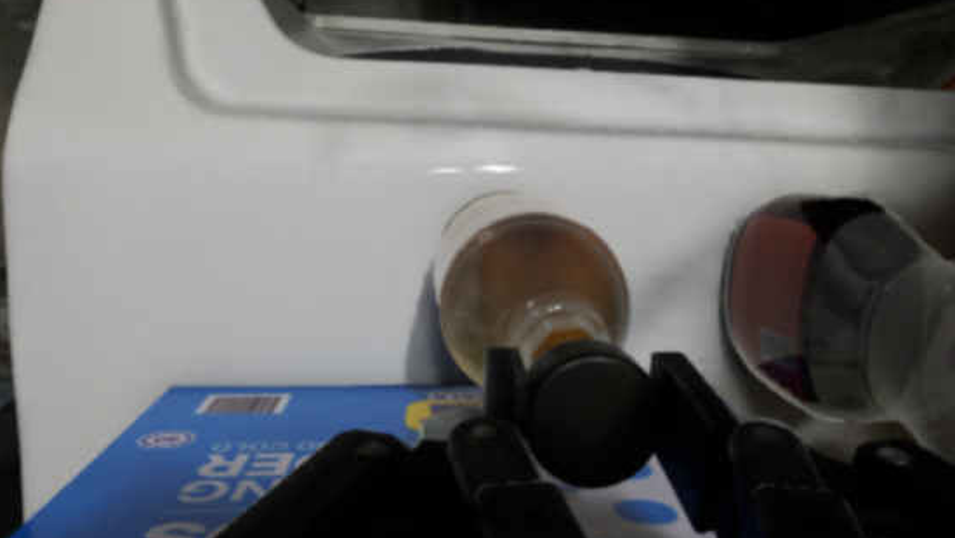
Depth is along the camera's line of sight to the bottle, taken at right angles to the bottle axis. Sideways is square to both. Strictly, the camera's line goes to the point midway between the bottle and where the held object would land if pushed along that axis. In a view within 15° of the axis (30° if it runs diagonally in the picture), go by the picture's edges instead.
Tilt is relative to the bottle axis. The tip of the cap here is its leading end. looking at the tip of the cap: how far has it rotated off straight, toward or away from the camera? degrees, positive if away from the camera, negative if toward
+5°
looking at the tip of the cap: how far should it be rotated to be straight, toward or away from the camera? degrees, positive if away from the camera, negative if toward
-5°
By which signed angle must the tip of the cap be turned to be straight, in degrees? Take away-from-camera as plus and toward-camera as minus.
-5°
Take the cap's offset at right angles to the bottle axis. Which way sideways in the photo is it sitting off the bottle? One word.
left
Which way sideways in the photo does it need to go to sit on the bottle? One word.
right
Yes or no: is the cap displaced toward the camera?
Yes
